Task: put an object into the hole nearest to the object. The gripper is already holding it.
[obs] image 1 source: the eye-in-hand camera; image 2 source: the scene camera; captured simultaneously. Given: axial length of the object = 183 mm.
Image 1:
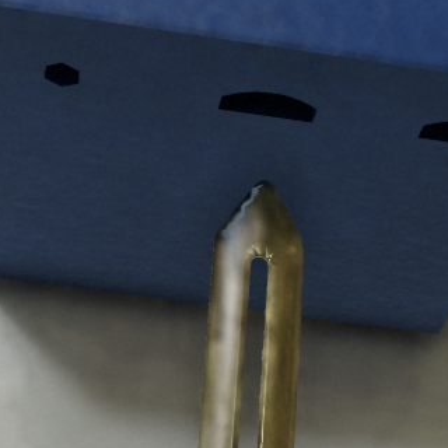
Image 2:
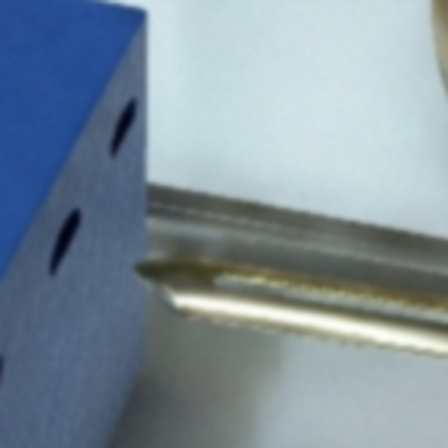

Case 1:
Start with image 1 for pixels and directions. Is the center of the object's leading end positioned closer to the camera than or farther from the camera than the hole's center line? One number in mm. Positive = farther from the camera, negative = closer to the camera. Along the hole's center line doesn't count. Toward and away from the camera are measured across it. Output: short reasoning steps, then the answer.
Image 1: leading end at (265, 181), hole at (268, 104)
Image 2: leading end at (133, 267), hole at (64, 238)
Let g be the gap along the axis, d the offset away from image 1's camera, and s the offset to the right in image 1
s ≈ 0.3 mm
In image 1 it looks 8.0 mm out along the axis: 0.82 g + 0.57 d = 8.0
In image 2 it looks 1.6 mm across the axis (down is positive): 0.66 d - 0.75 s = 1.6
Solving: g = 7.8 mm, d = 2.8 mm
Answer: 2.8
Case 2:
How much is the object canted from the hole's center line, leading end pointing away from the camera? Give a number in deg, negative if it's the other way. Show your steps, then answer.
Leading end at (265, 181)
30 mm back along its center line: (245, 440)
If it were straight, that would be at (245, 440)
The difference has a component of 0.8 px closer to the camera
At about 3.55 px/mm, that's 0.8 / 3.55 = 0.2 mm
Its back end leans asin(0.2 / 30) = 0° that way
Answer: 0
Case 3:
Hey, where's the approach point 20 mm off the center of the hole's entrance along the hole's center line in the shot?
(255, 270)
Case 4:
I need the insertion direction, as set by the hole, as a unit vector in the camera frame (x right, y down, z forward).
[0.07, -0.95, 0.30]
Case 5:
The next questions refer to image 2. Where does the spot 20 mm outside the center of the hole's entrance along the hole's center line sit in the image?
(238, 274)
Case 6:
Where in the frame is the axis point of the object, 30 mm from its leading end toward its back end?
(392, 319)
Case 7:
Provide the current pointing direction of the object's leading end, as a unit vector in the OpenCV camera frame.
[-0.98, -0.20, 0.03]
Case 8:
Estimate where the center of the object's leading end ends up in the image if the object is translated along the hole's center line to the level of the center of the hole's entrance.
(67, 253)
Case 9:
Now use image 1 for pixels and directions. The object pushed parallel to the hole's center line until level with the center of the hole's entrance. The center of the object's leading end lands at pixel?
(270, 120)
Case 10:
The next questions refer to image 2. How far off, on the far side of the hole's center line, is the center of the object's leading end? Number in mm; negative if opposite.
2.3
